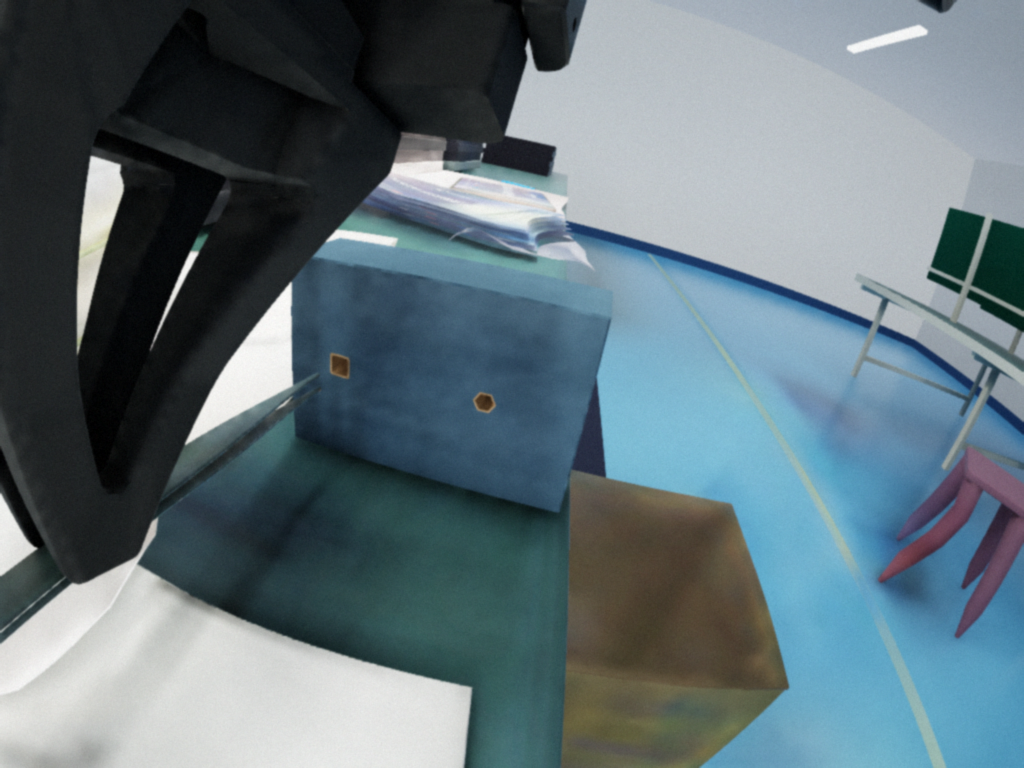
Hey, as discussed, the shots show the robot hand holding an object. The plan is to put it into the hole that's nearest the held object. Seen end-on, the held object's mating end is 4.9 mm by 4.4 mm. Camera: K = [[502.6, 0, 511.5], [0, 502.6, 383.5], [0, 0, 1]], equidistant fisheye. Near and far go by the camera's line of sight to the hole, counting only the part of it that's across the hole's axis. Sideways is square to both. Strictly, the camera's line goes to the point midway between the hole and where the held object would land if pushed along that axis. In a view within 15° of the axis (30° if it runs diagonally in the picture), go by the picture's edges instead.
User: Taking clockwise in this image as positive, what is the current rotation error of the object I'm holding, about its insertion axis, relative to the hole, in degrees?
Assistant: -9°

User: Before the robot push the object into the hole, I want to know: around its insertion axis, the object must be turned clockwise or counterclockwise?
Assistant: Clockwise

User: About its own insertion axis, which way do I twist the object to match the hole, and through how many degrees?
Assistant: Clockwise, through 9 degrees.

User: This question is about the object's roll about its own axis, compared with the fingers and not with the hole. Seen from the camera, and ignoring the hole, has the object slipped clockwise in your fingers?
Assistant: No

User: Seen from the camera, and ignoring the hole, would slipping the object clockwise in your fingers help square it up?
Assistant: Yes

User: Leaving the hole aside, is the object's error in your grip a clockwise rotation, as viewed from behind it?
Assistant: No

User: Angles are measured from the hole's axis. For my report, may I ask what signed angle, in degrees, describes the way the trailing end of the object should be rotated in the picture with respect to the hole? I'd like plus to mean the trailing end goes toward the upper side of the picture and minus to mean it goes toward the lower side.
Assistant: -4°

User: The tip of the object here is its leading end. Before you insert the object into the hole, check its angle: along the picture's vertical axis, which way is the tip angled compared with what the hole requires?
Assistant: Down

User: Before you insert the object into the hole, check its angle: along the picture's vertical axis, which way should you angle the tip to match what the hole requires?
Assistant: Up

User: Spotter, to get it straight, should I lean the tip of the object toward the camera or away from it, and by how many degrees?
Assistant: Toward the camera, 4°

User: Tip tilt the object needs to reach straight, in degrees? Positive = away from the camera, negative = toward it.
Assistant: -4°
